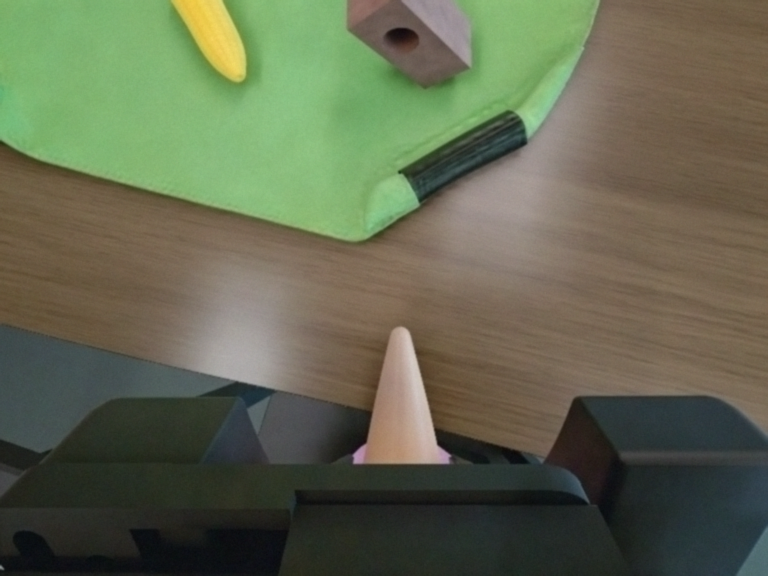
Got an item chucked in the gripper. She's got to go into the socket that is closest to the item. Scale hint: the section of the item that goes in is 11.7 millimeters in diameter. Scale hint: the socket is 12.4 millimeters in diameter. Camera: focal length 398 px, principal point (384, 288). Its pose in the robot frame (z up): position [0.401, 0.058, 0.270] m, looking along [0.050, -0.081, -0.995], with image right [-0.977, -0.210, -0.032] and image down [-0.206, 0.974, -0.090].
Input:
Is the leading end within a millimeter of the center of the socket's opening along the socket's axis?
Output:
no
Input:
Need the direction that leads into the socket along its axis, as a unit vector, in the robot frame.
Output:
[0.20, -0.98, 0.00]
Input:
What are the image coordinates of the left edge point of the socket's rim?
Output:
(382, 41)
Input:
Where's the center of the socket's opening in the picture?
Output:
(400, 41)
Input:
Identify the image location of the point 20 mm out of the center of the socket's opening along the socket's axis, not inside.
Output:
(400, 98)
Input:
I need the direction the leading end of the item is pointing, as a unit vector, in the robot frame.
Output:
[0.20, -0.90, 0.39]
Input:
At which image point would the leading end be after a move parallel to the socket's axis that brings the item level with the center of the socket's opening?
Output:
(402, 40)
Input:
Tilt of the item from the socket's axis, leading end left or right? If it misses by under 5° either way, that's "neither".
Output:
neither
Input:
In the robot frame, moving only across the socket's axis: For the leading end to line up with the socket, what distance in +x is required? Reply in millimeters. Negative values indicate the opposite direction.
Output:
+0.7
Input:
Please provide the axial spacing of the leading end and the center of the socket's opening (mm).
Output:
95.1 mm
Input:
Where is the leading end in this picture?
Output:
(400, 327)
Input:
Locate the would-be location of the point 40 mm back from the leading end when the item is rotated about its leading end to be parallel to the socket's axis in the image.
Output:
(399, 460)
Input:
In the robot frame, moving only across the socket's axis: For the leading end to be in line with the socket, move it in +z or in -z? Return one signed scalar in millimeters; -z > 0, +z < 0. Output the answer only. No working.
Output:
+0.6
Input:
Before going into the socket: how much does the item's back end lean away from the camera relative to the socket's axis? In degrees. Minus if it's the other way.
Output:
+23
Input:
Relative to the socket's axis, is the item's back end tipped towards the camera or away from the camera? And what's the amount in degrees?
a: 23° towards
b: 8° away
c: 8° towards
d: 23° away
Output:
d
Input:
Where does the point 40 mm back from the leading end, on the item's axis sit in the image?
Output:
(400, 435)
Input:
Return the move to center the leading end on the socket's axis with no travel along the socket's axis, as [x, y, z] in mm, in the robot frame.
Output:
[0.7, 0.1, -0.6]
